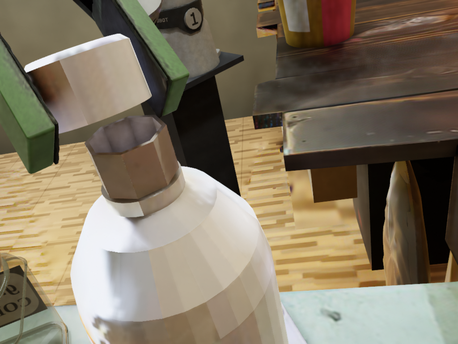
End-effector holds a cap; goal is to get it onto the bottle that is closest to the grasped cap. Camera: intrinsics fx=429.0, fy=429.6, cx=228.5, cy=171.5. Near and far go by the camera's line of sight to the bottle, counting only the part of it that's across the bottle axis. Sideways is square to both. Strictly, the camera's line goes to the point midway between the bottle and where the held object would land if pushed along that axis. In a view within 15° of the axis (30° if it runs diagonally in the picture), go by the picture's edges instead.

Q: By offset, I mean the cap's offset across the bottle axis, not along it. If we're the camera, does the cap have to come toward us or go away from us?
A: away from us
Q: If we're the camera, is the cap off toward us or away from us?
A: toward us
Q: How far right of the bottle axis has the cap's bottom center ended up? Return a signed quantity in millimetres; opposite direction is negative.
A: -4.5
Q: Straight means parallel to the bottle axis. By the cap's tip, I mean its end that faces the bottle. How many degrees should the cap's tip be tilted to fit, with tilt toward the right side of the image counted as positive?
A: -2°
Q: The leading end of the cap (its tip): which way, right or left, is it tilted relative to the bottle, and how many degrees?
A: Right, 2°
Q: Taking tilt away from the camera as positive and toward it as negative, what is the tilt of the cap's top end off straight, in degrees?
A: +16°
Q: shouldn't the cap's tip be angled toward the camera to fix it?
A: no
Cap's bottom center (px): (102, 114)
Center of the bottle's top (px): (125, 133)
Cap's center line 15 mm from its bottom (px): (81, 67)
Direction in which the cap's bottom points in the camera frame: [0.32, 0.90, 0.31]
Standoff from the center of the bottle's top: 9.4 mm
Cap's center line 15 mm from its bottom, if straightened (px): (84, 68)
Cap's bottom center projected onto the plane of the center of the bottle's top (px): (112, 140)
